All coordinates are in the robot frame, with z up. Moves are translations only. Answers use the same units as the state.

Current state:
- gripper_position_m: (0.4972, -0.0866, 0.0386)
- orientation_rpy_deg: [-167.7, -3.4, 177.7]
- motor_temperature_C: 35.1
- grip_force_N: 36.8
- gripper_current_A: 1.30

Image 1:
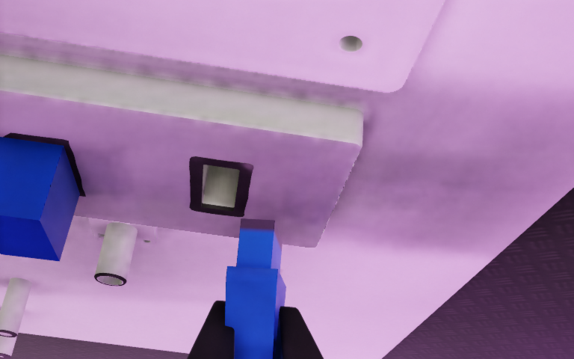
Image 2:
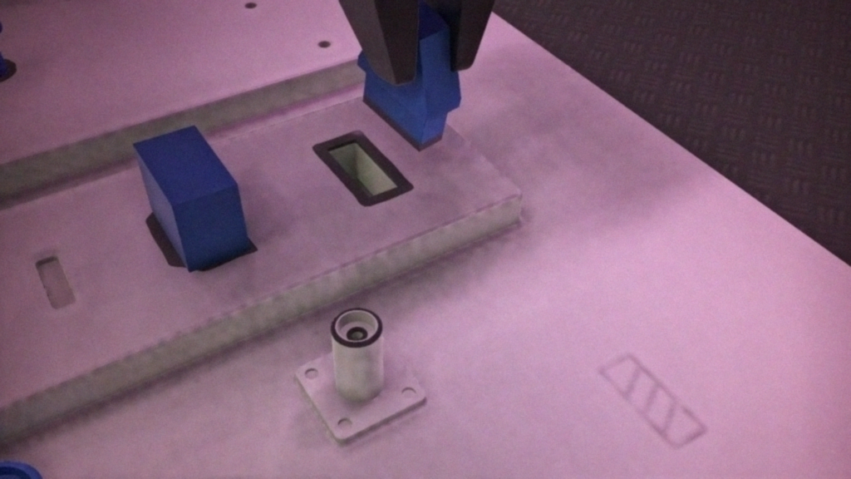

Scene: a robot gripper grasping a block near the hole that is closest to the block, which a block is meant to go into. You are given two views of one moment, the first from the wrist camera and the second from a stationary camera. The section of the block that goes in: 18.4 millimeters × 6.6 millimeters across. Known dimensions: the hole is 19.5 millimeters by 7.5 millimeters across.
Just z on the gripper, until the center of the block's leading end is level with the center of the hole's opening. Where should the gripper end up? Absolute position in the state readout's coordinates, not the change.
(0.4972, -0.0866, 0.0304)
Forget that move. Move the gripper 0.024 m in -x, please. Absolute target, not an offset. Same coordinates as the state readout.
(0.4732, -0.0866, 0.0386)
